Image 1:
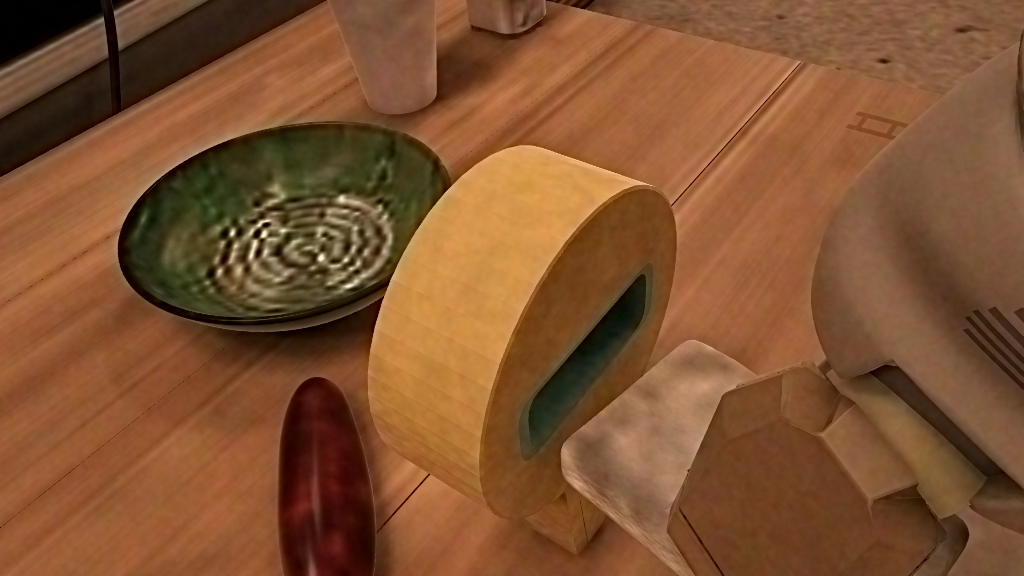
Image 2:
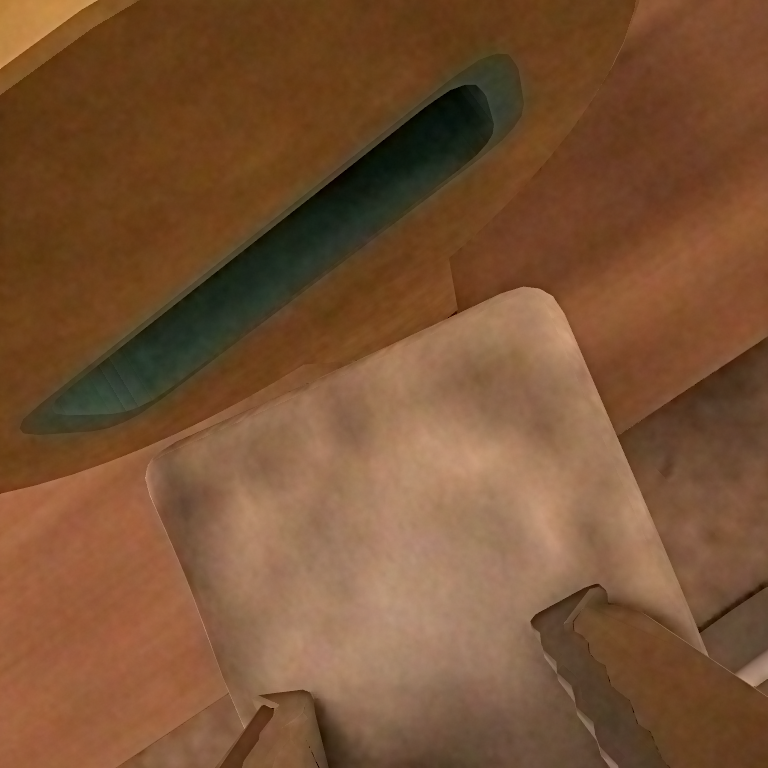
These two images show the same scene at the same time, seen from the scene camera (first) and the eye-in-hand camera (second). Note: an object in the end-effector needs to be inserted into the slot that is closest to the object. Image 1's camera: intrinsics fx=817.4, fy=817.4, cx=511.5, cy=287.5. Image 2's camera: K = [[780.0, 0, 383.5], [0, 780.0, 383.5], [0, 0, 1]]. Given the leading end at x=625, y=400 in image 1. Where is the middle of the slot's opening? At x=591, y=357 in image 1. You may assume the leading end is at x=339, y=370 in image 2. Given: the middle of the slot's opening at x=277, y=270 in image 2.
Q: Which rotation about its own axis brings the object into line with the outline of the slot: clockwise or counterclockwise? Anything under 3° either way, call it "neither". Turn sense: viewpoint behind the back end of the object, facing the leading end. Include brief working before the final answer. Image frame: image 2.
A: Across its leading end, its midline runs from x=167, y=449 to x=534, y=281
Matched to the slot, that would run from x=164, y=449 to x=535, y=282
So it's rolled about 2° counterclockwise
Answer: neither

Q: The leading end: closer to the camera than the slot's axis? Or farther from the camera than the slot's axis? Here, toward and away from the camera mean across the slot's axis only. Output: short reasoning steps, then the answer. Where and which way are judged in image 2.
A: Image 2: leading end at x=339, y=370, slot at x=277, y=270
Image 1: leading end at x=625, y=400, slot at x=591, y=357
Let g be the gap along the axis, d the offset away from image 2's camera, and s the offset to the right in image 2
s ≈ -0.5 mm
In image 2 it looks 18.6 mm out along the axis: 0.94 g + 0.34 d = 18.6
In image 1 it looks 8.6 mm across the axis (down is positive): 0.76 d - 0.65 s = 8.6
Solving: g = 15.8 mm, d = 10.9 mm
Answer: farther

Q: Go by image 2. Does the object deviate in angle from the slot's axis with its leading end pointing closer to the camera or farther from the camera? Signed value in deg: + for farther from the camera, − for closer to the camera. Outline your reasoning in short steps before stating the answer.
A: If it were straight, the object would be seen about 79° from end-on
It's seen about 83° from end-on
Its back end leans 83 - 79 = 4° farther from the camera, so its leading end points closer to the camera
Answer: -4

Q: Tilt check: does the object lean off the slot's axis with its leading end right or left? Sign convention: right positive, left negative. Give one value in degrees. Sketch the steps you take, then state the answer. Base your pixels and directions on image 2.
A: Leading end at x=339, y=370
50 mm back along its center line: x=462, y=666
If it were straight, that would be at x=518, y=641
The difference has a component of 61.8 px left
At about 6.54 px/mm, that's 61.8 / 6.54 = 9.4 mm
Its back end leans asin(9.4 / 50) = 11° that way, so its leading end points right
Answer: 11

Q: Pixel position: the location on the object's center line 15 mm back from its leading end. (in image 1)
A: x=658, y=424

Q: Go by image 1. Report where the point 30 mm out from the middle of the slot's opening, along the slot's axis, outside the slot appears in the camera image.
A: x=666, y=392

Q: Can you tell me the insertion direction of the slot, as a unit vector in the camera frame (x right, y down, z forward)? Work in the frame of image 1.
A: [-0.80, -0.36, 0.47]

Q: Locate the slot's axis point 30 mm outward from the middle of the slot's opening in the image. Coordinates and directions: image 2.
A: x=387, y=436

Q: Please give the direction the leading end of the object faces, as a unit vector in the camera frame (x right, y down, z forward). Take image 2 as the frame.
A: [-0.38, -0.92, 0.09]

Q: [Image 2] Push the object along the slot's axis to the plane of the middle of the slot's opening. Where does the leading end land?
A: x=287, y=291

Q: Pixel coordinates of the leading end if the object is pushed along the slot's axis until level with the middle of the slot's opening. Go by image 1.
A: x=587, y=381
